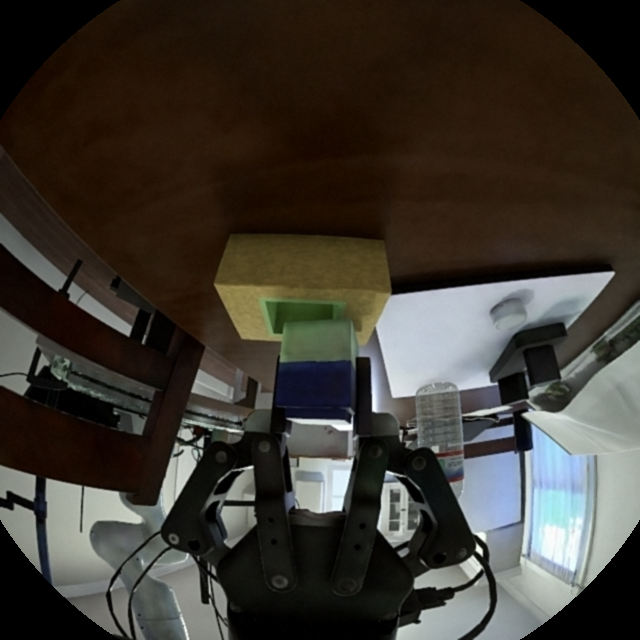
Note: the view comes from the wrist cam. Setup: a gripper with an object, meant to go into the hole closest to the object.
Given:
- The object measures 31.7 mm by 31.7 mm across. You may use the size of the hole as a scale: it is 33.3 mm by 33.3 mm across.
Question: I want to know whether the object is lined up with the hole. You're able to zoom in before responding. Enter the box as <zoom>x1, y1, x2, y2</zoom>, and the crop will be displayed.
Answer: <zoom>210, 230, 430, 450</zoom>
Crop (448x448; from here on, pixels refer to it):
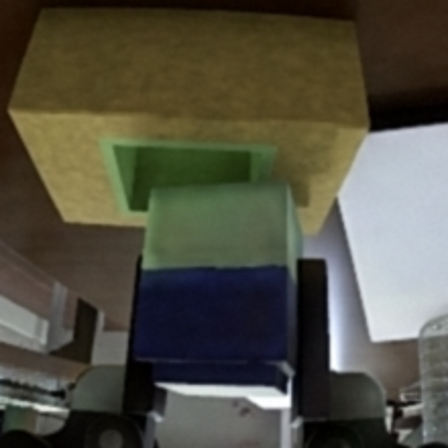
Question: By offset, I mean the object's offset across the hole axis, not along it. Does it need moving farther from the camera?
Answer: No.
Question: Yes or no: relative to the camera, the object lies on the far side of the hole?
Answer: Yes
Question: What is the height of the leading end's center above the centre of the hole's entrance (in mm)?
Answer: 5.0 mm
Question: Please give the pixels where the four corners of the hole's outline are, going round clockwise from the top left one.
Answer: (112, 145), (262, 152), (250, 217), (129, 210)
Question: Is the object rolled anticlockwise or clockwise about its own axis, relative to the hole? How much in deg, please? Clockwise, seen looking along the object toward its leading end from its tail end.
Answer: Anticlockwise, 16°
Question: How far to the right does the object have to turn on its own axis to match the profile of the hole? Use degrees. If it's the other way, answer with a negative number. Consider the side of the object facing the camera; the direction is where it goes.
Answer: 16
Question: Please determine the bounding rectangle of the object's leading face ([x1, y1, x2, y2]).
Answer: [150, 178, 302, 238]
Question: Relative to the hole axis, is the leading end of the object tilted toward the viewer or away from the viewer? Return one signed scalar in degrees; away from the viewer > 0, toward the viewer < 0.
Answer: -1
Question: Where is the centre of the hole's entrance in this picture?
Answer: (188, 184)
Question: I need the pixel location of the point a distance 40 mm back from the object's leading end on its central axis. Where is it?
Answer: (224, 375)
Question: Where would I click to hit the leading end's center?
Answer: (232, 212)
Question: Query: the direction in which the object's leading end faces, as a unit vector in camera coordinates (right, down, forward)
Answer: [0.05, -0.89, 0.46]
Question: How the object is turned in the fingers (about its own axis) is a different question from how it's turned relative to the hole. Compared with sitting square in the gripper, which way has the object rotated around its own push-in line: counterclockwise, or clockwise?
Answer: It has rotated counterclockwise, by 12 degrees.
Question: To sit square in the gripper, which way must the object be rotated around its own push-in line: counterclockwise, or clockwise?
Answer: It must be rotated clockwise, by 12 degrees.
